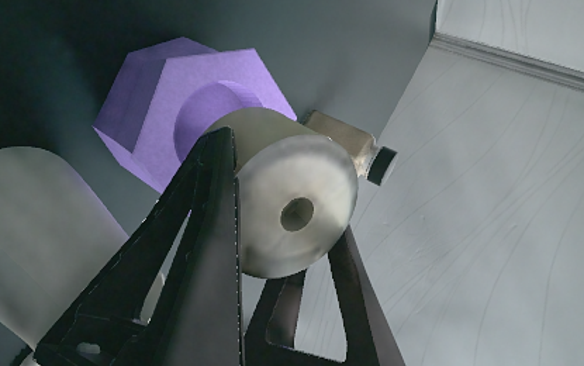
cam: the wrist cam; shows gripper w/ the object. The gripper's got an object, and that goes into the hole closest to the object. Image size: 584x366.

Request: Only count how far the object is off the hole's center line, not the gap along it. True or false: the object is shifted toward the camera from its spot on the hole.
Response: True
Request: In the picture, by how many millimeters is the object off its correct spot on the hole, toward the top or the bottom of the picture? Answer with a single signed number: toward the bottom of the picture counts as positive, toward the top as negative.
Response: +10.7 mm
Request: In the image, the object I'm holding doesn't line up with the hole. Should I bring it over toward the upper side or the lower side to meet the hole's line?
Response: upper
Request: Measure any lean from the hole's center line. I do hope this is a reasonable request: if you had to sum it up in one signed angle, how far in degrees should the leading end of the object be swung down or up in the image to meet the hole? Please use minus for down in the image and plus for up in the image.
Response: -11.5°
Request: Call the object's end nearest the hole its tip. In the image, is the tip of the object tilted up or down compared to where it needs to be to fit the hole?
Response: up
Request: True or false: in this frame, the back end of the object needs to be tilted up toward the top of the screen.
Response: True
